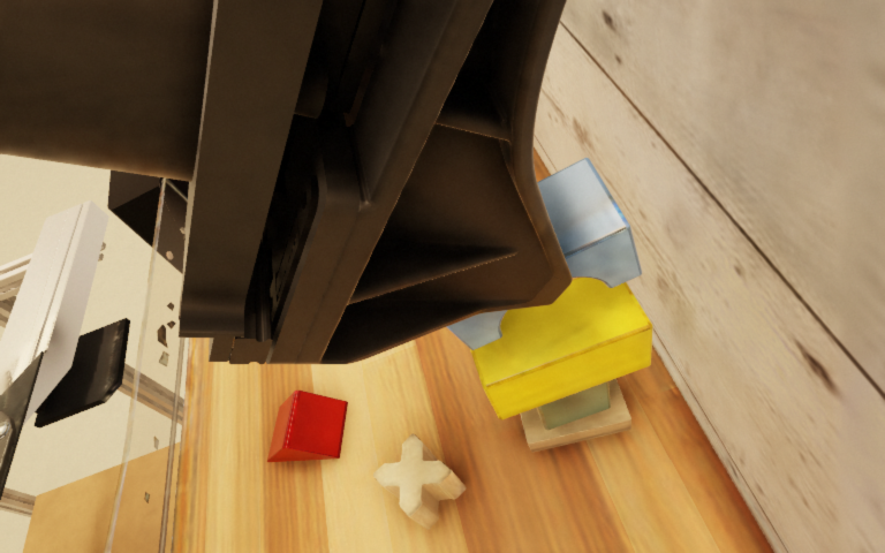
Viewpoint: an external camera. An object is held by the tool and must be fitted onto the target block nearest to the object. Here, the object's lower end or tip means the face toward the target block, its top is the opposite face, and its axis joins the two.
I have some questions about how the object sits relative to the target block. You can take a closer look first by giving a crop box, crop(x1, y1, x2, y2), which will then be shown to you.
crop(370, 150, 680, 460)
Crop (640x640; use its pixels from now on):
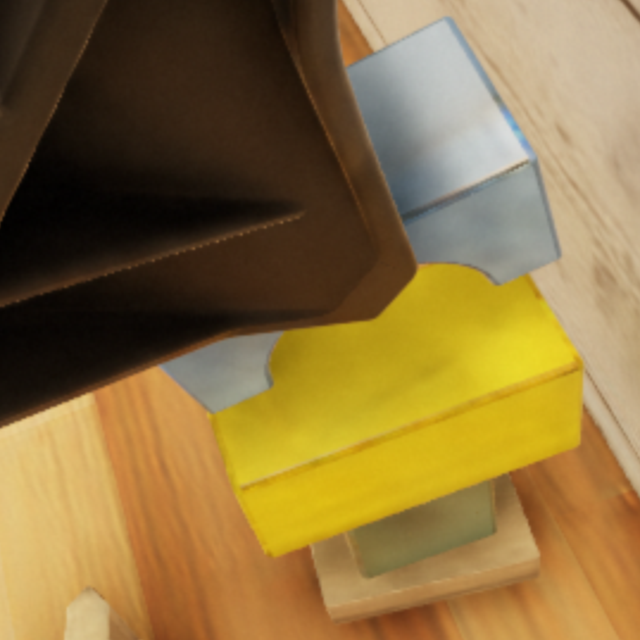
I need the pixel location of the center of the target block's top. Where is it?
(375, 358)
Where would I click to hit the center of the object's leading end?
(349, 268)
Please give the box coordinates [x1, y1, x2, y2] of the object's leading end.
[166, 121, 566, 418]
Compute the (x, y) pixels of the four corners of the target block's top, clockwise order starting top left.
(184, 352), (506, 230), (590, 364), (232, 496)
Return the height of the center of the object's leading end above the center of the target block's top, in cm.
1.3 cm
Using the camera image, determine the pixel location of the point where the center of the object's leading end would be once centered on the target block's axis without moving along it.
(365, 317)
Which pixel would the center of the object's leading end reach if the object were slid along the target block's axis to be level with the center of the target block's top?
(359, 309)
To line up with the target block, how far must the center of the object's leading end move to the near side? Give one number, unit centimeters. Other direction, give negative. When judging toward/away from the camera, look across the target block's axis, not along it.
1.0
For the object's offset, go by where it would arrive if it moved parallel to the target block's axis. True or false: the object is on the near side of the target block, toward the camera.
False
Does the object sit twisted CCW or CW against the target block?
It sits twisted 2° CW.
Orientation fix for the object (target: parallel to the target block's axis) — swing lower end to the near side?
yes
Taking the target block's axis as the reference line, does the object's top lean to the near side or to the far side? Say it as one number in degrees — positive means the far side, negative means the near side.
-5
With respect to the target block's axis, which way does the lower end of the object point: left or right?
right
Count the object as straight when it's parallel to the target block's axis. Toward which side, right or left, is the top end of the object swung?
left
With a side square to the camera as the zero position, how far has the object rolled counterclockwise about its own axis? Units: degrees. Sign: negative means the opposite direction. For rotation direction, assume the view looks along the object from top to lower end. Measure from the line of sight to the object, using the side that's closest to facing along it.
-6
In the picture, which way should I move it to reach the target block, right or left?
right
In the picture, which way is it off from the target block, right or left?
left
